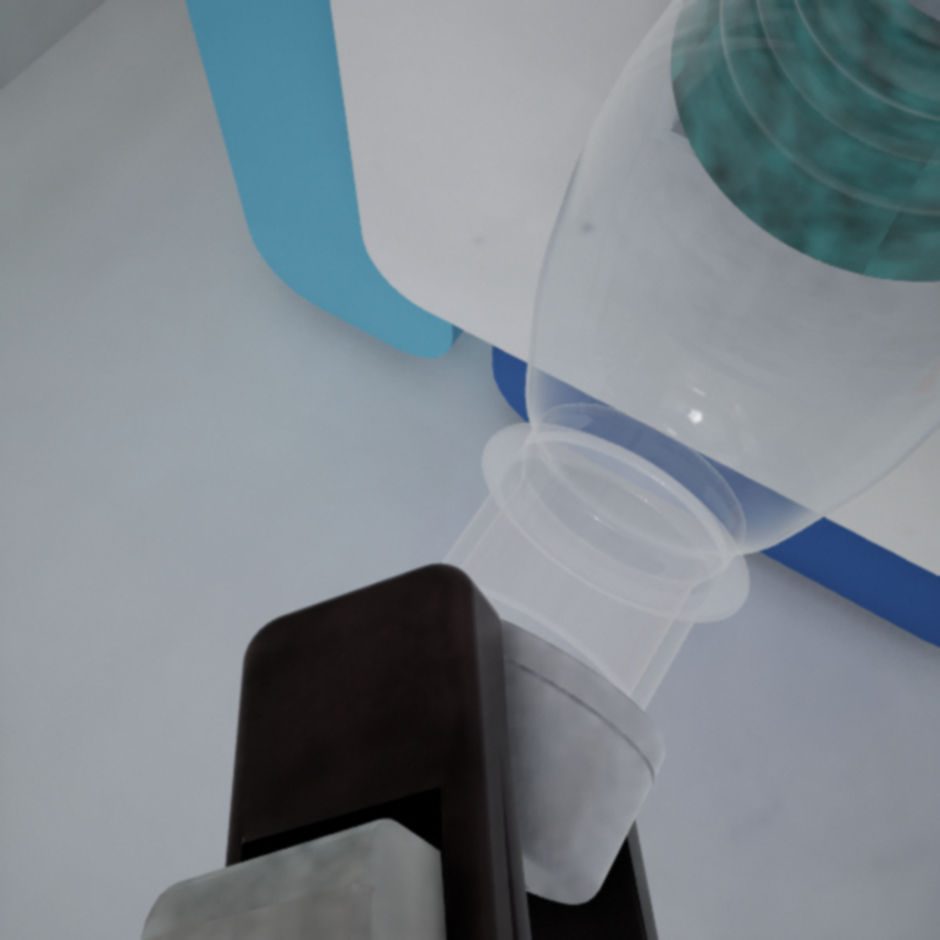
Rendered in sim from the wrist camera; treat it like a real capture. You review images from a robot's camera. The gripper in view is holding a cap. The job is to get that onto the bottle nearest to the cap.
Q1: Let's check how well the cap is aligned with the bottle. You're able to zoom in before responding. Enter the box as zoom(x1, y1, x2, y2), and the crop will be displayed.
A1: zoom(380, 480, 840, 940)
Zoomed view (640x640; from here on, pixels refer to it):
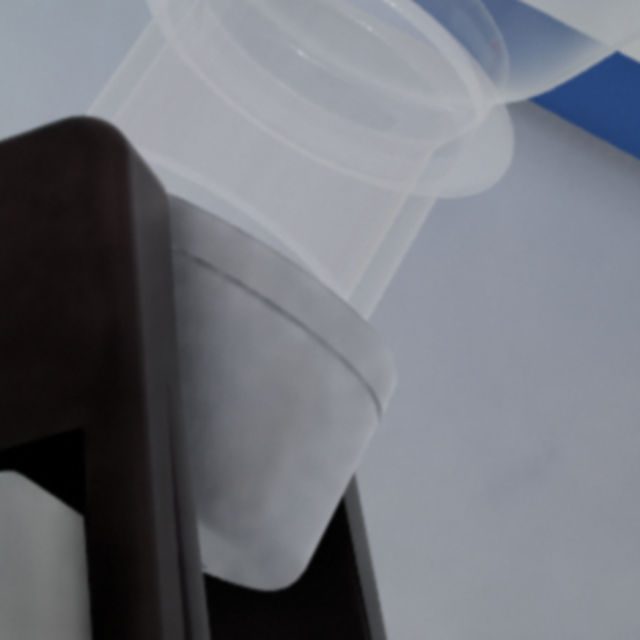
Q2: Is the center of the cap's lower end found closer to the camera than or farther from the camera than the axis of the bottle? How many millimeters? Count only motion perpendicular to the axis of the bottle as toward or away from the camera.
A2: 0.3 mm farther
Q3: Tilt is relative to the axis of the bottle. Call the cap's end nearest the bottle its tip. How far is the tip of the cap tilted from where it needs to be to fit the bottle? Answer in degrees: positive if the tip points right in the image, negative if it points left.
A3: -5°
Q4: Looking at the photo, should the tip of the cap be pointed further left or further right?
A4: It should be pointed further right.
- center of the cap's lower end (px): x=189, y=278
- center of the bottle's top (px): x=204, y=245
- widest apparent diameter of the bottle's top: 351 px
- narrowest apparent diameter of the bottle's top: 103 px
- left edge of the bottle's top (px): x=58, y=150
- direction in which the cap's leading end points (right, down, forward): [0.46, -0.79, 0.40]
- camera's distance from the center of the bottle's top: 11.2 cm
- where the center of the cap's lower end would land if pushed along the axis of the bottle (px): x=207, y=249
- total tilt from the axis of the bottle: 5 degrees
